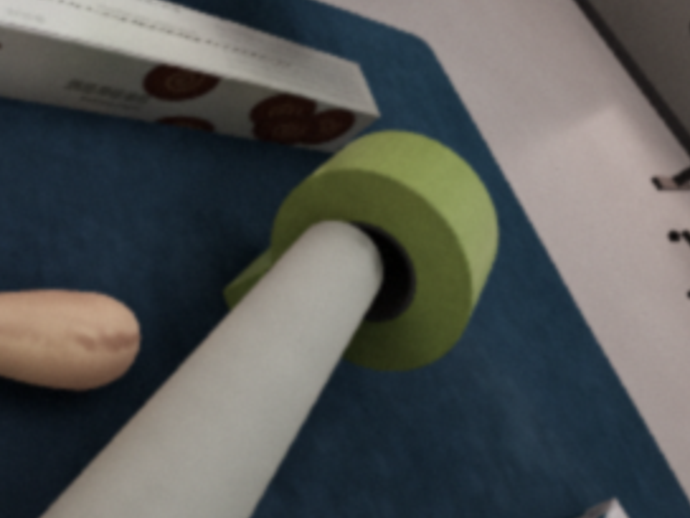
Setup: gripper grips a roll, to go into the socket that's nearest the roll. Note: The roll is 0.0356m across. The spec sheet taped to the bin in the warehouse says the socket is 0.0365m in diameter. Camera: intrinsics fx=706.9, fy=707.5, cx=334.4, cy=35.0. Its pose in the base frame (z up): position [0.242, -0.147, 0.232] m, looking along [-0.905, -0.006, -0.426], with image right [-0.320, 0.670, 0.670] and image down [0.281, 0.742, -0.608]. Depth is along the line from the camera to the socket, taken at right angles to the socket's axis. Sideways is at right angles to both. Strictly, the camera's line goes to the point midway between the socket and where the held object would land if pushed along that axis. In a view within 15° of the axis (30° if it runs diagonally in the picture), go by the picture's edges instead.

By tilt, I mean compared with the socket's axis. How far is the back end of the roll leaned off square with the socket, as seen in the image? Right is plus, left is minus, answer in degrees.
2°
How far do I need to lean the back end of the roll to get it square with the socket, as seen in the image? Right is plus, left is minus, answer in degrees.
-2°
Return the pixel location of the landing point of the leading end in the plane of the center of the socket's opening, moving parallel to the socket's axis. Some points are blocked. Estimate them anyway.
[341, 261]
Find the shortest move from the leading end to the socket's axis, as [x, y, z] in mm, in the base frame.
[1.1, 8.4, 5.7]
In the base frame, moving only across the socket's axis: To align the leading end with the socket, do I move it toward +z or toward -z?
+z
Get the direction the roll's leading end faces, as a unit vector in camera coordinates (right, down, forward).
[0.32, -0.13, 0.94]
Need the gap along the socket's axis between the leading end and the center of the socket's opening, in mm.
3.1 mm
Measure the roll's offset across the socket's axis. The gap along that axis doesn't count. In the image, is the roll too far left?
Yes
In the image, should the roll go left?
No
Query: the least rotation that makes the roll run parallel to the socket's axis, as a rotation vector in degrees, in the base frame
[1, 6, -1]
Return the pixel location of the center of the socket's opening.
[364, 272]
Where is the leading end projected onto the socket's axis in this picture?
[362, 276]
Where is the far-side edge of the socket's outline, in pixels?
[340, 302]
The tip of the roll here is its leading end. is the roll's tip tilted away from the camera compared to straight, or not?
yes
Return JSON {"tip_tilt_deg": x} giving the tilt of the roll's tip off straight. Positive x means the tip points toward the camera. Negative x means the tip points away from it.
{"tip_tilt_deg": -5}
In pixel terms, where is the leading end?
[338, 265]
